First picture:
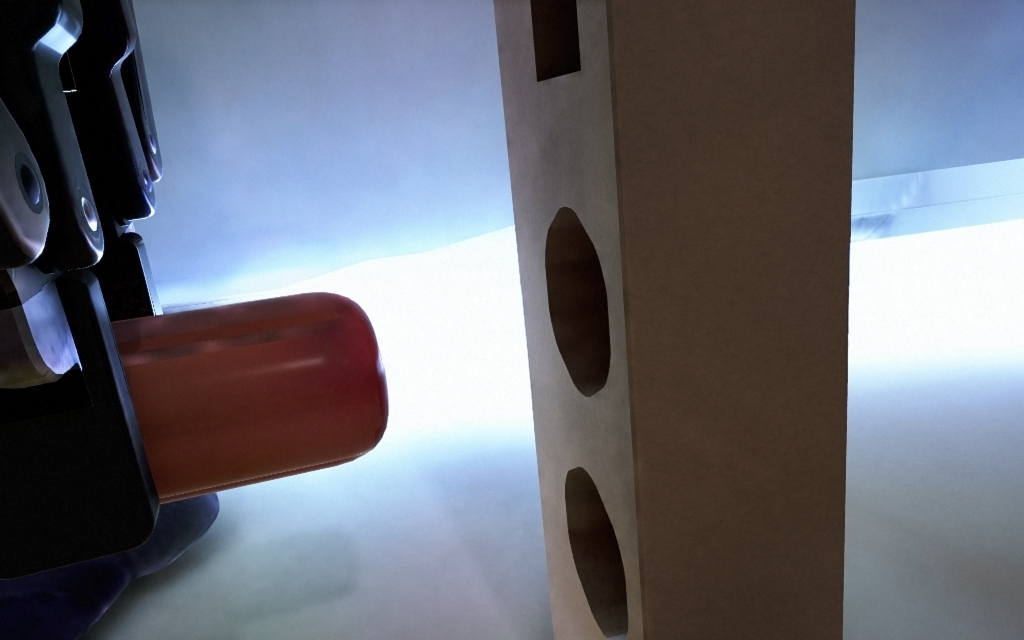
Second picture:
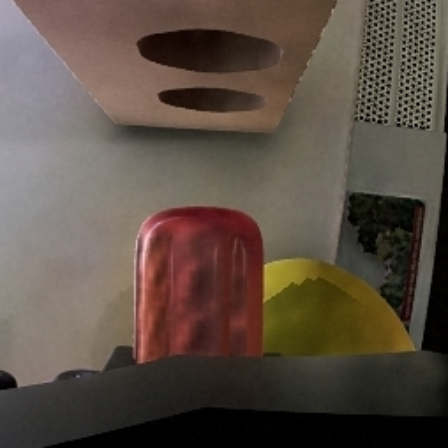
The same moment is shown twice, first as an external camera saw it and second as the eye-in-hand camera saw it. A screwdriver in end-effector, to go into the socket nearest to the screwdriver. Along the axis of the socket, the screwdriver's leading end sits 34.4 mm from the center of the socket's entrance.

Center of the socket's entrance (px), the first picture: (574, 303)
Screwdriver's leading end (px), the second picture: (200, 206)
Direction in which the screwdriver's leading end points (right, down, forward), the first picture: [0.95, -0.17, 0.28]
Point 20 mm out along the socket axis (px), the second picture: (204, 140)
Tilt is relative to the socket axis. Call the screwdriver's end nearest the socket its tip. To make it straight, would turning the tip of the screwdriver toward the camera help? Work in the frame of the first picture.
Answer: Yes
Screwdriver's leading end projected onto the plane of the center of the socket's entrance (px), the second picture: (209, 60)
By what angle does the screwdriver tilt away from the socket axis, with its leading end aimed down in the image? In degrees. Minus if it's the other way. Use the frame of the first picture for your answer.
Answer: -1
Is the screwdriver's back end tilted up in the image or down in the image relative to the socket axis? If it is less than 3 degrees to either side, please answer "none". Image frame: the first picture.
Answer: none
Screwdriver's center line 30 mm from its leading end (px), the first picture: (195, 403)
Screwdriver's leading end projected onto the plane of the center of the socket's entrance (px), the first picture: (576, 335)
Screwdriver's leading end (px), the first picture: (384, 368)
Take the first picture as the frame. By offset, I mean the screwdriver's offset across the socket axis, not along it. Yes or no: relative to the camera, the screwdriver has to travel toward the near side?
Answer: Yes
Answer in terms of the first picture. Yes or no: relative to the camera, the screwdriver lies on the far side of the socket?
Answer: Yes
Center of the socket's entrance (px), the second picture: (209, 53)
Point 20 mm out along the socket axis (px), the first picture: (464, 320)
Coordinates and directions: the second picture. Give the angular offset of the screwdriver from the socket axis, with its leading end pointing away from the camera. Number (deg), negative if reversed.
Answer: 0
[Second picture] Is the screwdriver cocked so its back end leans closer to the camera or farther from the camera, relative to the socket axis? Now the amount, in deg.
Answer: 0 degrees
